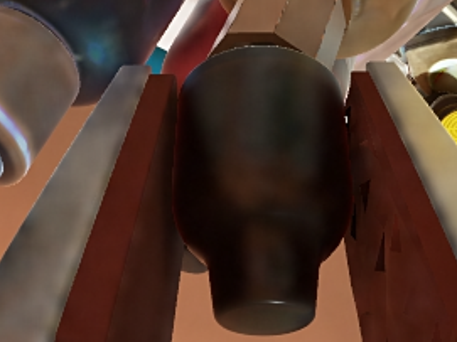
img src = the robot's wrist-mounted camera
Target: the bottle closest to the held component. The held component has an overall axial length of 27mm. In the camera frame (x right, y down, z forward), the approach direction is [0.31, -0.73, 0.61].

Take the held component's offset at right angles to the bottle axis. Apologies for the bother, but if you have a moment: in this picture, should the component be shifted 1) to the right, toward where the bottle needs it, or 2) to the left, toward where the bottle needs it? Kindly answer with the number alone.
2
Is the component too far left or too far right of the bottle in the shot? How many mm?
Right, 1 mm
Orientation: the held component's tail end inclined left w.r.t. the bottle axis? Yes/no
no
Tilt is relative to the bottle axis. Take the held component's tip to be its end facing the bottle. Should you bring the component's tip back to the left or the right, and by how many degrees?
The right, 18°
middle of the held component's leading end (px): [260, 102]
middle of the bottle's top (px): [263, 77]
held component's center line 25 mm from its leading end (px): [263, 300]
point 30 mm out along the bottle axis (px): [172, 293]
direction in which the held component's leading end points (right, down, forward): [0.01, -0.79, 0.61]
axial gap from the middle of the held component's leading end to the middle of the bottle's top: 4 mm
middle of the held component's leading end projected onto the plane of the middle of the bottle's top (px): [269, 81]
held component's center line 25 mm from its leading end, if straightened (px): [184, 284]
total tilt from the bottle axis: 18 degrees
